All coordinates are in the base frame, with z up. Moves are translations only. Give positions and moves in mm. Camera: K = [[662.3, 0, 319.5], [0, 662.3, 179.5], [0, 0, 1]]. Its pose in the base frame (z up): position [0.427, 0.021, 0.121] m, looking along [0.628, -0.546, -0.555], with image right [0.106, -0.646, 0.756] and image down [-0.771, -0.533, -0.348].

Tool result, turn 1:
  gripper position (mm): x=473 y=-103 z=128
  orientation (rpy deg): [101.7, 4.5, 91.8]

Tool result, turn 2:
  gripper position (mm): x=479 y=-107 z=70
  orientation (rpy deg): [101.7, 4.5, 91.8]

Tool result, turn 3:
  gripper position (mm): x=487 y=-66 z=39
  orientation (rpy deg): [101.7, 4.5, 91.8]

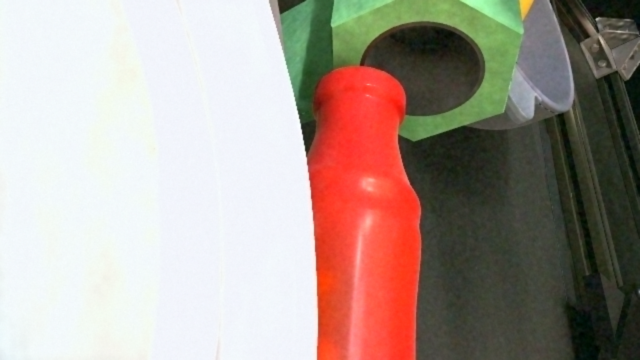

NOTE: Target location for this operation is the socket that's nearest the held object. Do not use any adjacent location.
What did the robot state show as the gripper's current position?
x=487 y=-66 z=39
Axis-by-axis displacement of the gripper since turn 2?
x=8 y=41 z=-31
